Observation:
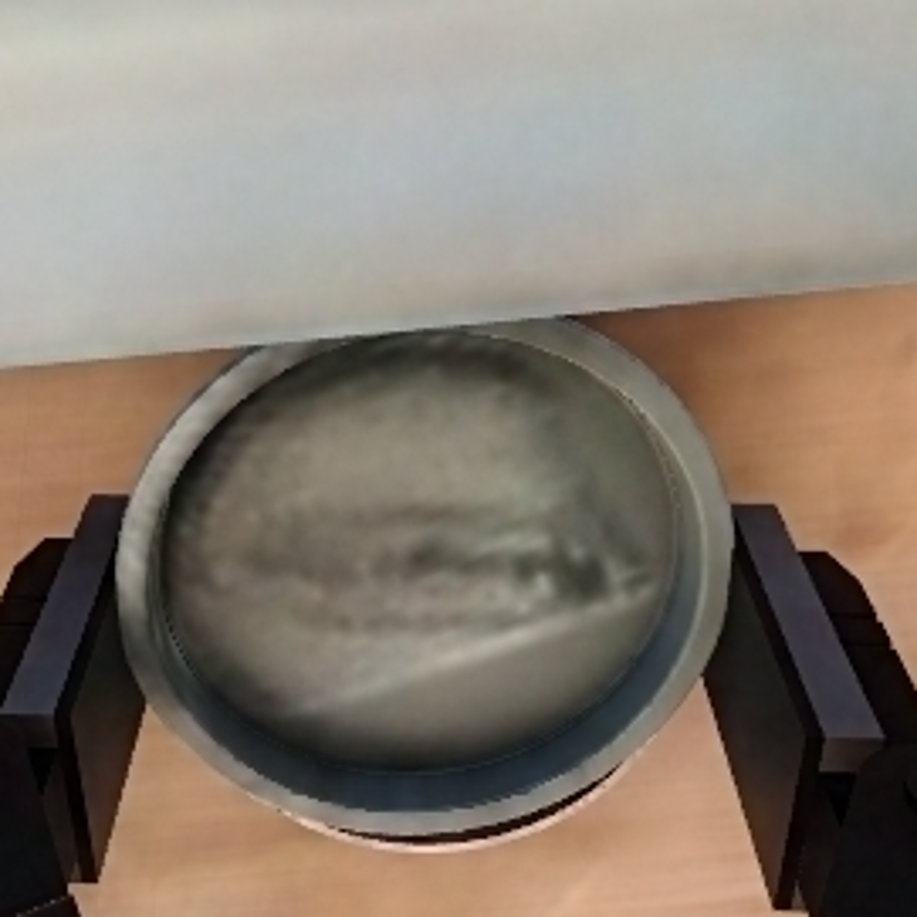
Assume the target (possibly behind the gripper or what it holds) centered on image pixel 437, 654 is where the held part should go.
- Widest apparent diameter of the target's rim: 484 px
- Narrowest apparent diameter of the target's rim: 403 px
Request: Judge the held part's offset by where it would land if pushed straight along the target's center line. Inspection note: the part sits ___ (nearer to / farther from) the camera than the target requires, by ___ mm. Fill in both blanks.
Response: Nearer to, 20 mm
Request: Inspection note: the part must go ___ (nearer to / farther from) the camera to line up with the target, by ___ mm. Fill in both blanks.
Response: Farther from, 20 mm
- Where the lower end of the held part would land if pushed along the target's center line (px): (411,513)
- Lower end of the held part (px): (418,548)
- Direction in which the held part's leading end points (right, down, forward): [-0.04, -0.34, 0.94]
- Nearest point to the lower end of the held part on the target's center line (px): (445,695)
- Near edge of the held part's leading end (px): (375,317)
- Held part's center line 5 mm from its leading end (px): (423,573)
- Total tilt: 1.4 degrees
